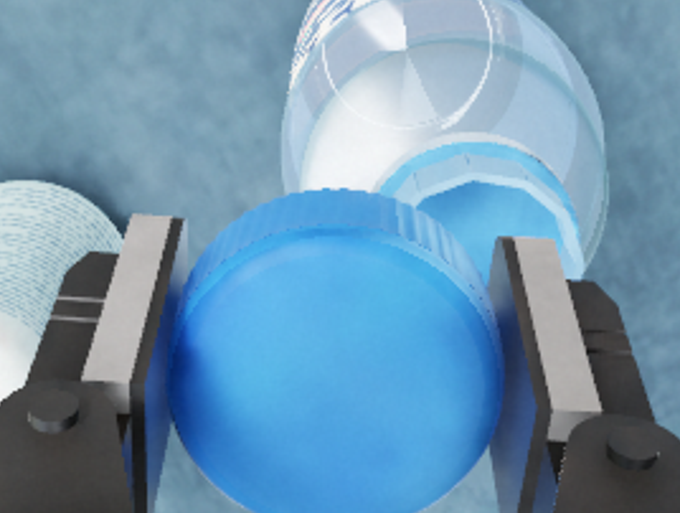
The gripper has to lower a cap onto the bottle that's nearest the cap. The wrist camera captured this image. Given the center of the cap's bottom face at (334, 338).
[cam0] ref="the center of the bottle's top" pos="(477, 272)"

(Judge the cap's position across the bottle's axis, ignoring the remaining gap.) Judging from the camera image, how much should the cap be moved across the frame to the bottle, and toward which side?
21.8 mm toward the right

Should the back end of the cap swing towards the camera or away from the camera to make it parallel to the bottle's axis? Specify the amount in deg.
1.0 degrees towards

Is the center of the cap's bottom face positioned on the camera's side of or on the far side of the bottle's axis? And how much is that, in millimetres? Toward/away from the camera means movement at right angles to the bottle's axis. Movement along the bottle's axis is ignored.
14.1 mm to the camera's side

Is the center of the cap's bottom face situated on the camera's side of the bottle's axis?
yes

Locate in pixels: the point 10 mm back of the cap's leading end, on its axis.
(334, 373)

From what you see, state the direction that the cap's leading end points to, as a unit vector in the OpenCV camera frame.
[0.06, -0.36, 0.93]

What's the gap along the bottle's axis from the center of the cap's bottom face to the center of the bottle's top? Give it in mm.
49.4 mm

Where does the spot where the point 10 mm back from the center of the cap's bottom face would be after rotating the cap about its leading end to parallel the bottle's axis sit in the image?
(335, 371)

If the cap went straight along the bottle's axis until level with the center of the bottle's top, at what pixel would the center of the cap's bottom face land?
(330, 218)
